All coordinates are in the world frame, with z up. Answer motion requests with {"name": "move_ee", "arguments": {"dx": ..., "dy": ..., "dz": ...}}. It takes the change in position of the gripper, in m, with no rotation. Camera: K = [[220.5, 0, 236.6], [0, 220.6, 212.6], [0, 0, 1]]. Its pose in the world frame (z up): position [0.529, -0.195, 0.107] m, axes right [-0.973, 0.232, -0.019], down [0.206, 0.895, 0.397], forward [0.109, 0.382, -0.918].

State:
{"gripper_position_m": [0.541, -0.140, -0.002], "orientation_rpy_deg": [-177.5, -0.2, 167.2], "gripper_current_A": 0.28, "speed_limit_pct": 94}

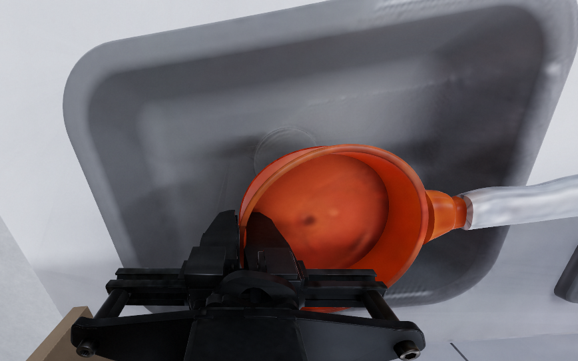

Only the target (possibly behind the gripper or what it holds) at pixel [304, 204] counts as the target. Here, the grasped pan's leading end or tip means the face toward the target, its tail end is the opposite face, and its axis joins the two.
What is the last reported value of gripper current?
0.28 A
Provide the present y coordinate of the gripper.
-0.140 m
